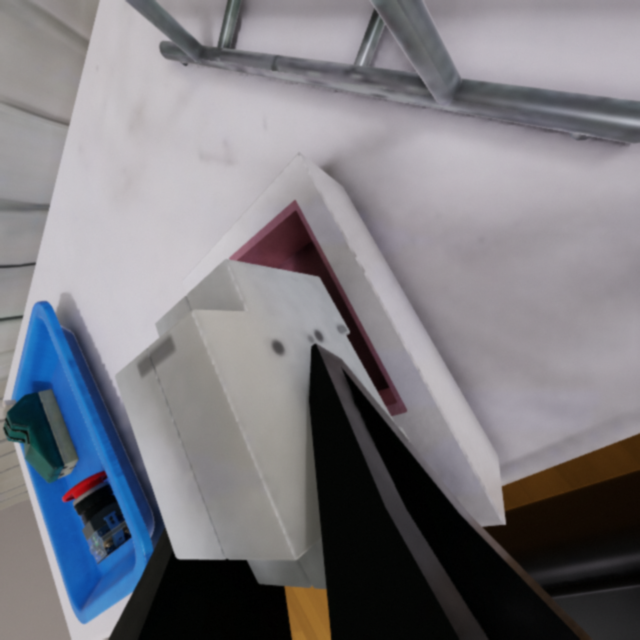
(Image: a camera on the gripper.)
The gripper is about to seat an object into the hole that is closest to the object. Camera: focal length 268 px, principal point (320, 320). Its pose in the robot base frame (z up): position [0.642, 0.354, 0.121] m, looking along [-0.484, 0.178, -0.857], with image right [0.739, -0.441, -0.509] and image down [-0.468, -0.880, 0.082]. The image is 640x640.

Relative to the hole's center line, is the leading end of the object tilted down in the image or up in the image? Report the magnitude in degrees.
up, 1.3°

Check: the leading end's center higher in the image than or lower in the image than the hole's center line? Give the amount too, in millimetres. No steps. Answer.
lower, 24 mm

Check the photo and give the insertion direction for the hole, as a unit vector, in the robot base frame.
[0.00, 0.00, -1.00]

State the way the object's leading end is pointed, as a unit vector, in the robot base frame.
[0.00, 0.02, -1.00]

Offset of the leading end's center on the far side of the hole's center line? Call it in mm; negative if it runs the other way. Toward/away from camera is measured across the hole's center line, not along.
-6

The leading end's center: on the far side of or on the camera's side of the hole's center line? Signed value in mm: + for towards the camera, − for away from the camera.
6

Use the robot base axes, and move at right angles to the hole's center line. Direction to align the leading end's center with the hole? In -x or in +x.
-x

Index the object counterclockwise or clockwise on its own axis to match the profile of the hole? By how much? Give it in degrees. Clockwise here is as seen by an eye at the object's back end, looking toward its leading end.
clockwise, 1.3°

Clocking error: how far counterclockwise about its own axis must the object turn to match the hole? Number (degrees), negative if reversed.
-1.3

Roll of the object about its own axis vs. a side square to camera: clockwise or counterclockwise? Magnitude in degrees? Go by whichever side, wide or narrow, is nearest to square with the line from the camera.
clockwise, 5.5°

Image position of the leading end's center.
(329, 384)

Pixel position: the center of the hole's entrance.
(302, 321)

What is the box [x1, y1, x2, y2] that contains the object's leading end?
[255, 270, 429, 493]

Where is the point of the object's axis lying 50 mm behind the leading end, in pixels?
(196, 471)

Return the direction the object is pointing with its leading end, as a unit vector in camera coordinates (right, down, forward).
[0.50, -0.10, 0.86]

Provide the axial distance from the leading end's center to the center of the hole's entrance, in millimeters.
7 mm

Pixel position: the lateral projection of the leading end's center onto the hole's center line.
(292, 323)

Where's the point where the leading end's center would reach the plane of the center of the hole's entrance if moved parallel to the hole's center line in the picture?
(338, 378)

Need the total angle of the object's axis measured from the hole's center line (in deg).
1.3°
